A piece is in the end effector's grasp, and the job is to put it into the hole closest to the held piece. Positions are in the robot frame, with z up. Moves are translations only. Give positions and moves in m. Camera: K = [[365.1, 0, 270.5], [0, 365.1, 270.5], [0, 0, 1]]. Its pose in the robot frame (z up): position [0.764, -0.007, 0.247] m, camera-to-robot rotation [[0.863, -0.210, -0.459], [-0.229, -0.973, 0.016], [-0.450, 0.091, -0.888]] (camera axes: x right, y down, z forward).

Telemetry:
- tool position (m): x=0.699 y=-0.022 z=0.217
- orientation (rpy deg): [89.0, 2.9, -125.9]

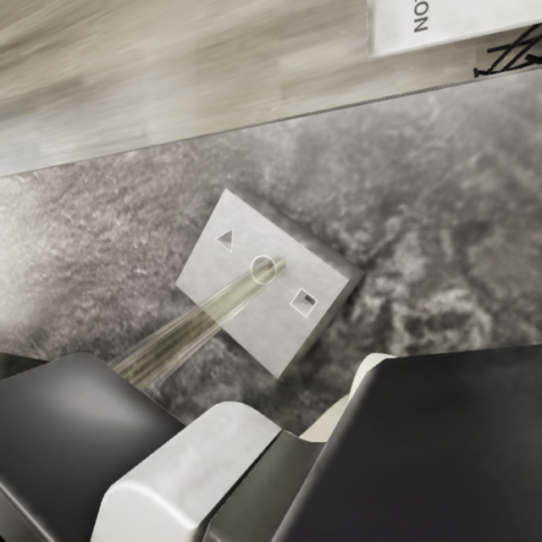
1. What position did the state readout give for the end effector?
x=0.699 y=-0.022 z=0.217

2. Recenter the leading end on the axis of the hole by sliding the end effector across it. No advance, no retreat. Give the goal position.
x=0.690 y=-0.023 z=0.217
